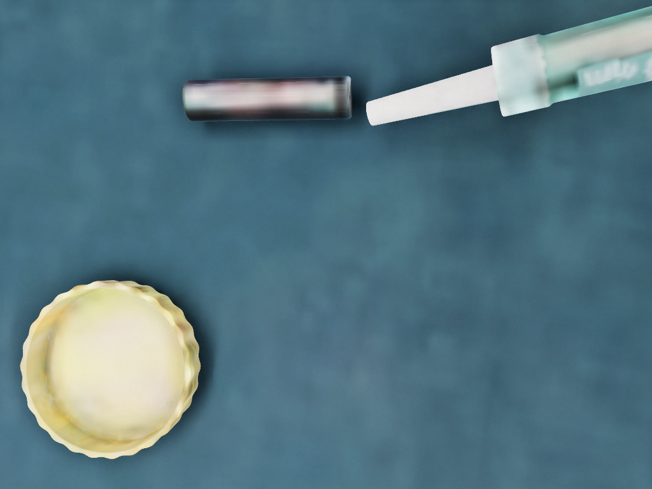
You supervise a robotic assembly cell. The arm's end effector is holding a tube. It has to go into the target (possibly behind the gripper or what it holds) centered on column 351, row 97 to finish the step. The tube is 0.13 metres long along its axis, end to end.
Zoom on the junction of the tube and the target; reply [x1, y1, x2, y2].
[310, 50, 470, 210]
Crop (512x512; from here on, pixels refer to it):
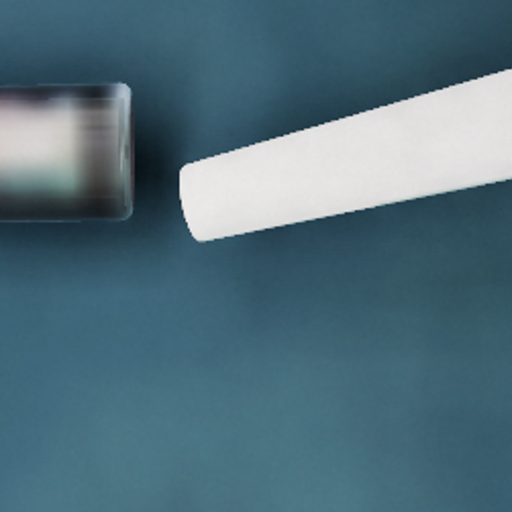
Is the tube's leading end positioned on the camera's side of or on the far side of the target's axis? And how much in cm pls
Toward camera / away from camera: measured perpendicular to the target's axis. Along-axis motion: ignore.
Can't tell exactly from this view: probably between 2.0 cm to the camera's side and 0.1 cm to the camera's side. A closer look or another angle would help.
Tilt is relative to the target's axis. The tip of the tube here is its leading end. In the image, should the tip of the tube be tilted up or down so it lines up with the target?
up
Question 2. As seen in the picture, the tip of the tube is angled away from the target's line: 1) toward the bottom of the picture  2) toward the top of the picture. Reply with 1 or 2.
1
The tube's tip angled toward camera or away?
away
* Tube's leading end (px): (192, 203)
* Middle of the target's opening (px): (132, 152)
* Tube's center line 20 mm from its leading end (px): (447, 140)
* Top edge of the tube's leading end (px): (184, 164)
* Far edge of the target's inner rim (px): (134, 153)
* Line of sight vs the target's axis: 88.0 degrees
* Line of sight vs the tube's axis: 74.8 degrees
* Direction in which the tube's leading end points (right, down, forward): [-0.91, 0.14, 0.38]
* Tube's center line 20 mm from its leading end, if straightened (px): (451, 199)
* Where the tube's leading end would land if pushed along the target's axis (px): (128, 204)
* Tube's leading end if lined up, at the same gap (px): (192, 151)
